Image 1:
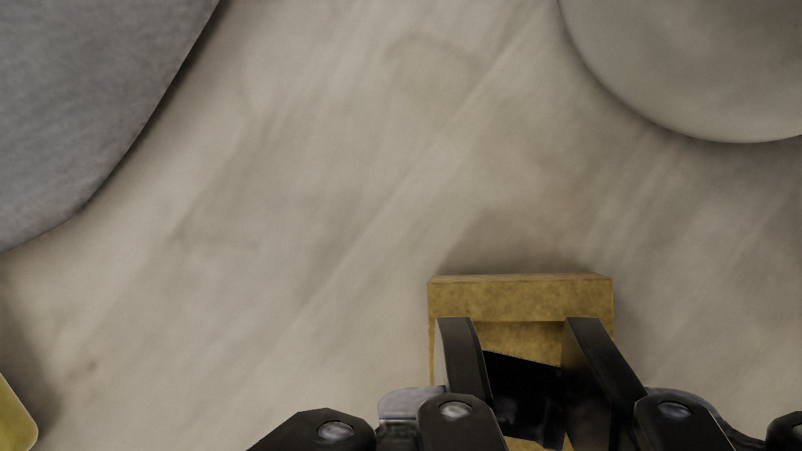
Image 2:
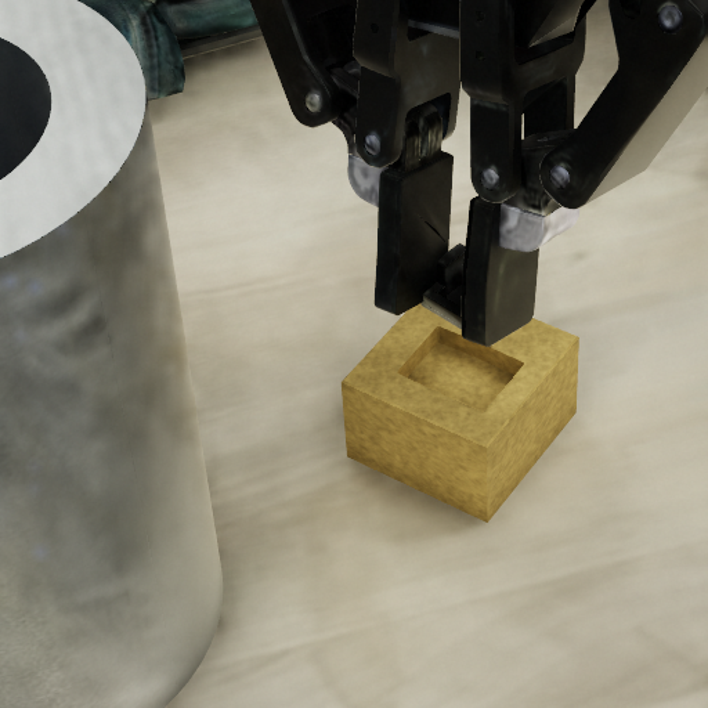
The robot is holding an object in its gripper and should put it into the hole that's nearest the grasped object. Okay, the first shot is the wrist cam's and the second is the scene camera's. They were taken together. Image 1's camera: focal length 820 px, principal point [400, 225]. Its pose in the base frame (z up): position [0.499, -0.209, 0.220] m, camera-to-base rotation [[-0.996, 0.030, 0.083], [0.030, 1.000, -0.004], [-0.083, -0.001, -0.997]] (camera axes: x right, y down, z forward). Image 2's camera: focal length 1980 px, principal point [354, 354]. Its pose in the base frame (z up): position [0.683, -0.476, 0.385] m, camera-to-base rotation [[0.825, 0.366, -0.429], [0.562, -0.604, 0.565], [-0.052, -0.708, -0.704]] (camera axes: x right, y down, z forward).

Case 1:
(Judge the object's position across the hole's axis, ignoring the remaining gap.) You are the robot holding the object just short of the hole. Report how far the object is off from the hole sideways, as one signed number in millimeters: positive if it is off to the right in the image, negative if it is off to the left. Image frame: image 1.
-2.9 mm
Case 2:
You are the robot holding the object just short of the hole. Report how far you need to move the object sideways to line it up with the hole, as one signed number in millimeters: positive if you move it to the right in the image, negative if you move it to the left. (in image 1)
+2.9 mm
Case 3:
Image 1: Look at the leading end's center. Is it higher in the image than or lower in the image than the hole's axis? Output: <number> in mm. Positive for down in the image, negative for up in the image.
2.9
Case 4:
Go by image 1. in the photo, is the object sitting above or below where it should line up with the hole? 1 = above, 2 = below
2
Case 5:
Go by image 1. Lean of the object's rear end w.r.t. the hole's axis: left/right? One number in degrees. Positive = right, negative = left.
7.3
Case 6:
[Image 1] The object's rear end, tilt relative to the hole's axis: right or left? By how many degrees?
7.3° right
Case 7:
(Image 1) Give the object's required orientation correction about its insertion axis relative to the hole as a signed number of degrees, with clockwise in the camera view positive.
-13.4°
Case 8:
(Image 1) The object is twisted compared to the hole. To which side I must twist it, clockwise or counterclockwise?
Counterclockwise
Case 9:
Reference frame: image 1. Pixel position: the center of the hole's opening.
[513, 364]
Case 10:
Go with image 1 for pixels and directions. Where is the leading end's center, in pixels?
[505, 393]
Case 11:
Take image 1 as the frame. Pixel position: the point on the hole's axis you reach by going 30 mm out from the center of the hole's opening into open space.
[522, 389]
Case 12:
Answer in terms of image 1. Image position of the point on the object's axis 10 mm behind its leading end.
[514, 403]
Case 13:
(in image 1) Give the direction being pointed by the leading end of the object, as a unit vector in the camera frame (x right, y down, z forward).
[-0.04, 0.02, 1.00]
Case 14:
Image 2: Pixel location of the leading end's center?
[475, 306]
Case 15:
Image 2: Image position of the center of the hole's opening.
[460, 367]
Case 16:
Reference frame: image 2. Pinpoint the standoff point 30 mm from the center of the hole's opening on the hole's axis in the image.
[458, 281]
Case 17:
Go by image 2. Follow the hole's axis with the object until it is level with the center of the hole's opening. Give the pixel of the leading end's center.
[475, 365]
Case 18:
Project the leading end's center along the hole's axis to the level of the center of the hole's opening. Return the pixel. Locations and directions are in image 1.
[501, 375]
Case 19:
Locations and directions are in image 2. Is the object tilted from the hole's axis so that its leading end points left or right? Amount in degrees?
6.7° right
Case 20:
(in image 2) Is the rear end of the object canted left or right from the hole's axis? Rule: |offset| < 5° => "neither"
left
